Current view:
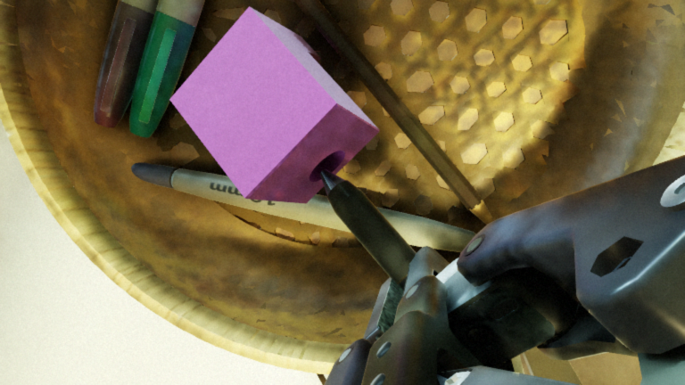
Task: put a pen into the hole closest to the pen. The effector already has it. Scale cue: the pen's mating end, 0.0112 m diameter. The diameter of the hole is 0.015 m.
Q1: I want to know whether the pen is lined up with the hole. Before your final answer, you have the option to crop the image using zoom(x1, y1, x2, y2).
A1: zoom(270, 130, 400, 260)
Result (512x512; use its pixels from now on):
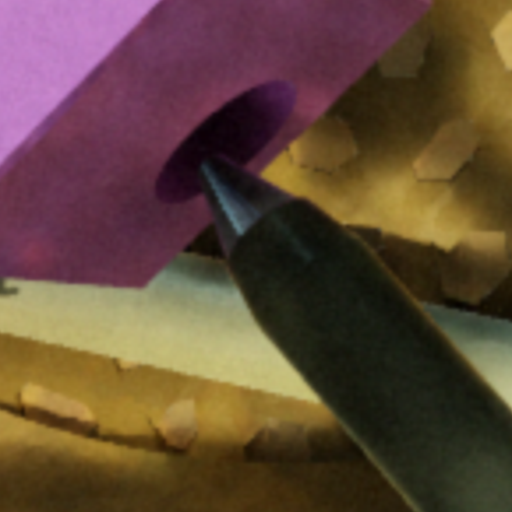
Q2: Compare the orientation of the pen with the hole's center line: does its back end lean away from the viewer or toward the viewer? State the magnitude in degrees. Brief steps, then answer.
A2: If it were straight, the pen would be seen about 70° from end-on
It's seen about 70° from end-on
Its back end leans 70 - 70 = 0°
=> 0 degrees
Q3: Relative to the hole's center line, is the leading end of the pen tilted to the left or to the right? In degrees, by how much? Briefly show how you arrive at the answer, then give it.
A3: Leading end at [206, 163]
30 mm back along its center line: [437, 432]
If it were straight, that would be at [435, 434]
The difference has a component of 2.4 px to the right
At about 12.58 px/mm, that's 2.4 / 12.58 = 0.2 mm
Its back end leans asin(0.2 / 30) = 0° that way
=> 0 degrees
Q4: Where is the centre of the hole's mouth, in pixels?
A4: [226, 142]
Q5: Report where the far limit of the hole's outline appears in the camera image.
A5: [245, 165]
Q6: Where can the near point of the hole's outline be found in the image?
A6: [206, 117]
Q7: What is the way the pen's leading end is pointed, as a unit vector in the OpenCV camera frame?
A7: [-0.62, -0.73, 0.29]
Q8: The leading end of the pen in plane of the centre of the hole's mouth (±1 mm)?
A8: yes
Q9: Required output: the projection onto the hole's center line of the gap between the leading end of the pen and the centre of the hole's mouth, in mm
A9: 0.3 mm
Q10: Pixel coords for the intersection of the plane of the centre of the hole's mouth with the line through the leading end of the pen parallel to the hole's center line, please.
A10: [204, 160]
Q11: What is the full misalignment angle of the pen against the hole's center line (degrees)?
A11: 0 degrees
